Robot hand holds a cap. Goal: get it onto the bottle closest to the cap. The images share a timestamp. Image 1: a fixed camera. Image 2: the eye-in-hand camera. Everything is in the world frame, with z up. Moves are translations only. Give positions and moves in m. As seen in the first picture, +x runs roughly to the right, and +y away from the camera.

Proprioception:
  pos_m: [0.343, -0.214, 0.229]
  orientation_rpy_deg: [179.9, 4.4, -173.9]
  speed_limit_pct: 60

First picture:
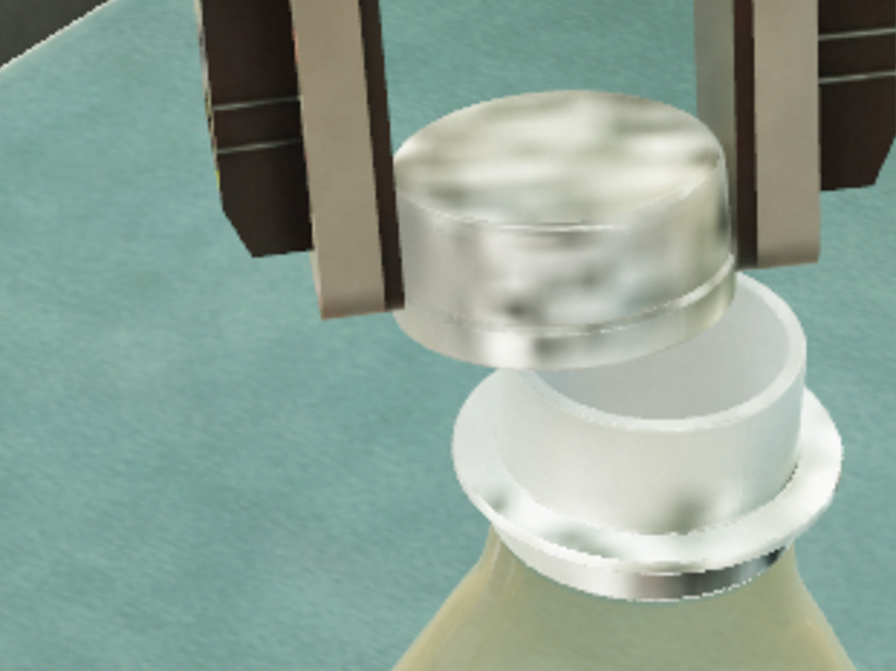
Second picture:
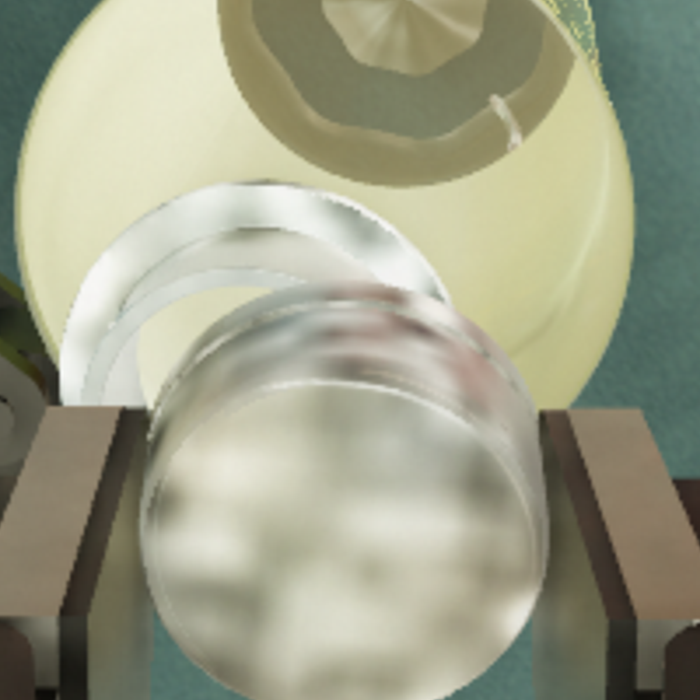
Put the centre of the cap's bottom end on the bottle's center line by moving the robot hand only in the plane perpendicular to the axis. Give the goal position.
[0.351, -0.213, 0.229]
